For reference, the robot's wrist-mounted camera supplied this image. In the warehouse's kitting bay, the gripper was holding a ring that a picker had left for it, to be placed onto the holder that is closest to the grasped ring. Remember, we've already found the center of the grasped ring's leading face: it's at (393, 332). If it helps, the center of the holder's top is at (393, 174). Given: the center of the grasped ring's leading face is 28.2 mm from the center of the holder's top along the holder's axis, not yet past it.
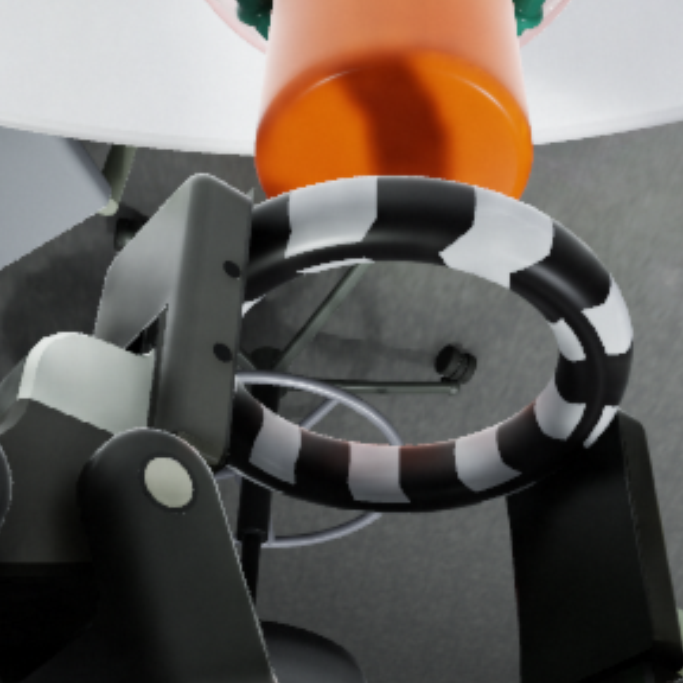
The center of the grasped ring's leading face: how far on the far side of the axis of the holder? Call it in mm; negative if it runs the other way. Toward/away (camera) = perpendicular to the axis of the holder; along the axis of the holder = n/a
+2.2
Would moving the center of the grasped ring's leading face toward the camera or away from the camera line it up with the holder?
Toward
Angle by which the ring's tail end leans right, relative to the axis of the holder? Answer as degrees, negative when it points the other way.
-1
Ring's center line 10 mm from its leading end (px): (392, 392)
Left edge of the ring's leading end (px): (174, 332)
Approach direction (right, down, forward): [0.00, -0.76, 0.65]
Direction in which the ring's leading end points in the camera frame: [0.01, -0.76, 0.65]
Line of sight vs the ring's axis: 49 degrees
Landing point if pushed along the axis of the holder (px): (392, 185)
